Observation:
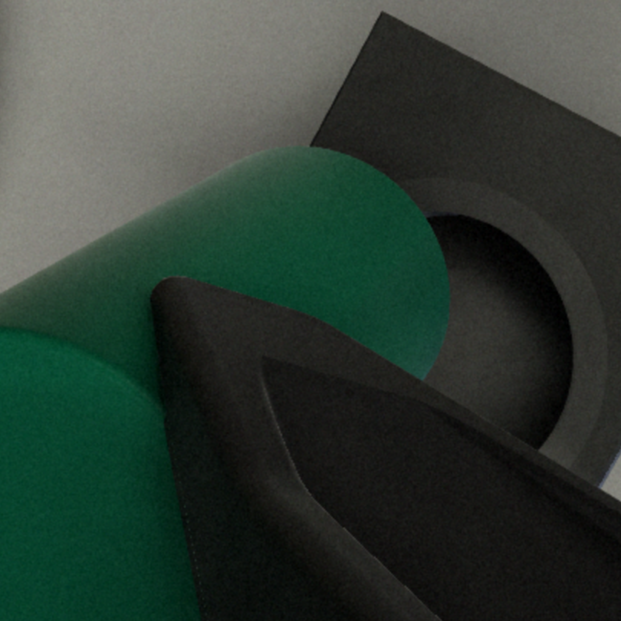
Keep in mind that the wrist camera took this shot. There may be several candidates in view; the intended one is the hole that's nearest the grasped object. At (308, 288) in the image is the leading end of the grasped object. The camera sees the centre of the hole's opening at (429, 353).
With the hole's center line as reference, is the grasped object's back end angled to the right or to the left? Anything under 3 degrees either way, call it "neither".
neither
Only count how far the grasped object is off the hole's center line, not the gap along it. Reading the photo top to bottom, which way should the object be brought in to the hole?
Toward the bottom
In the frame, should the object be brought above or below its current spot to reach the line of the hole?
Below
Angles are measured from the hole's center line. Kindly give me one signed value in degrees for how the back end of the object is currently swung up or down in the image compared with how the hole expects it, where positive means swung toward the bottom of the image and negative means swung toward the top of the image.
+16°
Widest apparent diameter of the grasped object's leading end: 291 px
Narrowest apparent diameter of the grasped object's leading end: 264 px
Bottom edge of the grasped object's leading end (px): (320, 424)
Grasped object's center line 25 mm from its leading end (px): (218, 371)
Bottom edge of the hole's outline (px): (430, 496)
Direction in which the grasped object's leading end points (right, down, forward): [0.28, -0.25, 0.93]
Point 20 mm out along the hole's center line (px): (385, 365)
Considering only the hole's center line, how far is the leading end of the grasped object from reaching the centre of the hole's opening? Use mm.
Can't tell exactly when looking along the axis: about 13 to 30 mm. A side view would help.
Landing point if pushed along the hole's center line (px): (350, 286)
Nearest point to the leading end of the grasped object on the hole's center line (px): (395, 362)
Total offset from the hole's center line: 12 mm
